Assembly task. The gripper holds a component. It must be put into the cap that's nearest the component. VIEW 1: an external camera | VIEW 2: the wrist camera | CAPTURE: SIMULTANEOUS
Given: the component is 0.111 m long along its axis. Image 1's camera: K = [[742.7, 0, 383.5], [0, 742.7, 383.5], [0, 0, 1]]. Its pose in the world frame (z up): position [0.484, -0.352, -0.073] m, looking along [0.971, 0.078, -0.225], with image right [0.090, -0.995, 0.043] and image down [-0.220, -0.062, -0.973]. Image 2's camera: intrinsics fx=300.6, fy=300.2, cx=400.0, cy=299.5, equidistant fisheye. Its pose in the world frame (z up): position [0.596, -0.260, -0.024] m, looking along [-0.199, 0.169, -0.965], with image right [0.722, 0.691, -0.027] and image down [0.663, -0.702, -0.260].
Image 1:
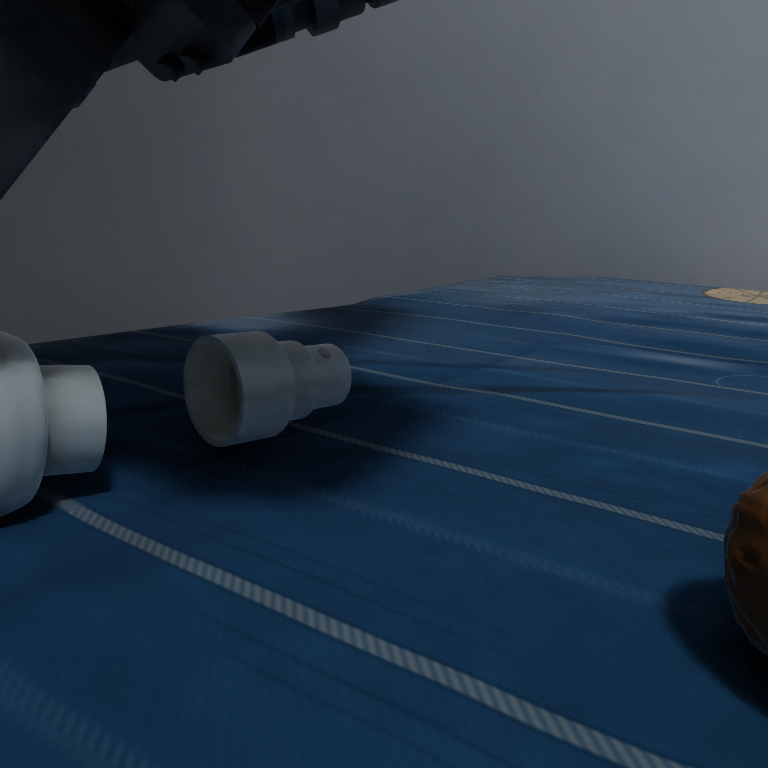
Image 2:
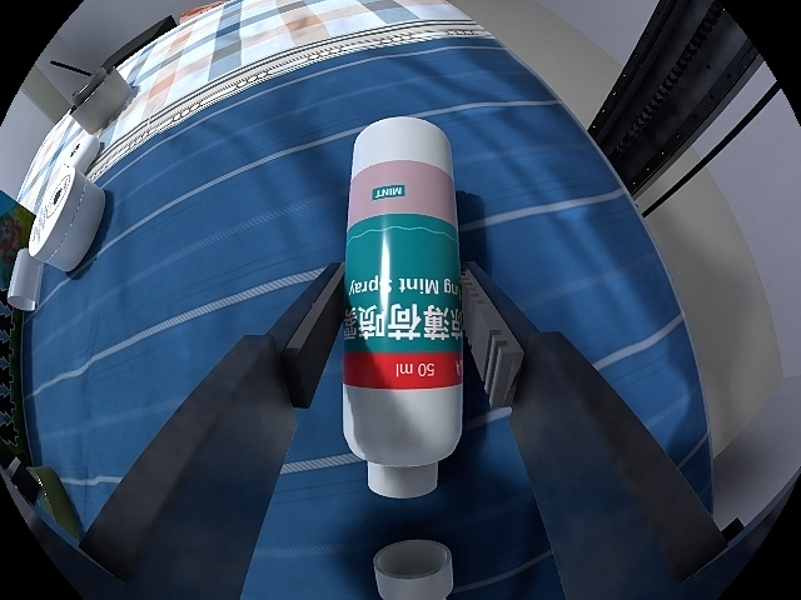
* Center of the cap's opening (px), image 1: [212, 391]
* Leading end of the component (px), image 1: [88, 418]
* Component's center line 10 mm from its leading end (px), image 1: [33, 420]
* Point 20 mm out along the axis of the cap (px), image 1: [124, 404]
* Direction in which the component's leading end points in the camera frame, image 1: [0.78, -0.02, 0.63]
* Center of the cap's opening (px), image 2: [412, 557]
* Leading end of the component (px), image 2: [402, 483]
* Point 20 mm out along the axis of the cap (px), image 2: [406, 506]
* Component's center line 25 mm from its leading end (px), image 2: [402, 404]
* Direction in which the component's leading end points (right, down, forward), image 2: [0.00, 0.99, -0.17]
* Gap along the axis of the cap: 27.5 mm
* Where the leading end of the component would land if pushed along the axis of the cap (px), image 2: [411, 555]
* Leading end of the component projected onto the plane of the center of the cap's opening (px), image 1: [213, 399]
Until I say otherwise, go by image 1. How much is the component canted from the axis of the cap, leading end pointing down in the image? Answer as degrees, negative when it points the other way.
+6.2
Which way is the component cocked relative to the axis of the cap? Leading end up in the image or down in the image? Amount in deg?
Down, 6.2 deg
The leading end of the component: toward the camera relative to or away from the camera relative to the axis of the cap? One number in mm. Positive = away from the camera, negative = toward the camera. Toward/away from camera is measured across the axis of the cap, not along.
+0.2
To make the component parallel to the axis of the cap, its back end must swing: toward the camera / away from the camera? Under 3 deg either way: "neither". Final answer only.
Toward
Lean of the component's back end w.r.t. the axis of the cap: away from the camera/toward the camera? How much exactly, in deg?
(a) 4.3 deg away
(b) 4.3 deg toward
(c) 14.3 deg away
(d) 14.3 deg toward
a
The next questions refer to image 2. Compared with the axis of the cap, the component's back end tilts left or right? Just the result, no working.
Right
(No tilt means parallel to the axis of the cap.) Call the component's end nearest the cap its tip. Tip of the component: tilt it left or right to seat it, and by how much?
Right by 5.5°
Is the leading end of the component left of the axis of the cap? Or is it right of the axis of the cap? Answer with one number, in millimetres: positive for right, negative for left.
-0.2
